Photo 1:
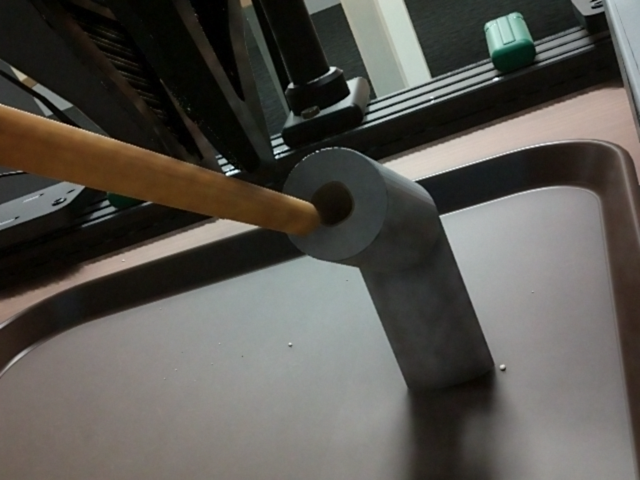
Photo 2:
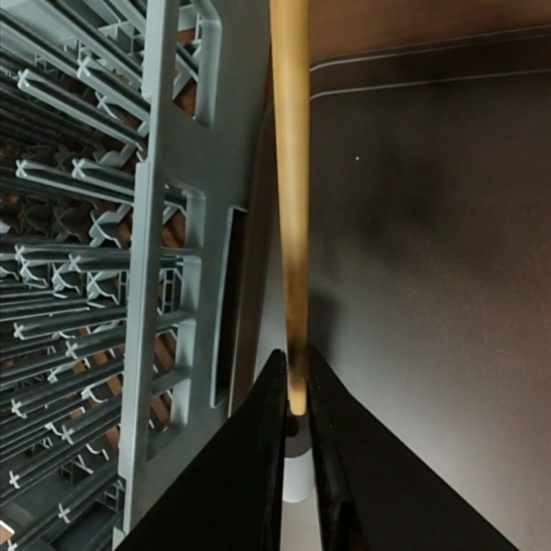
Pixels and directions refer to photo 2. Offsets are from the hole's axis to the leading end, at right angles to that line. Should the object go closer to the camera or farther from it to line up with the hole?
Closer
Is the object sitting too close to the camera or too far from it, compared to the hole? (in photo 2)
Too far
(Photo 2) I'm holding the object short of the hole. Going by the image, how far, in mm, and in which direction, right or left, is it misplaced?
4.9 mm, right
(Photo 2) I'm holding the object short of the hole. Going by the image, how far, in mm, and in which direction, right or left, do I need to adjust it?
4.9 mm, left
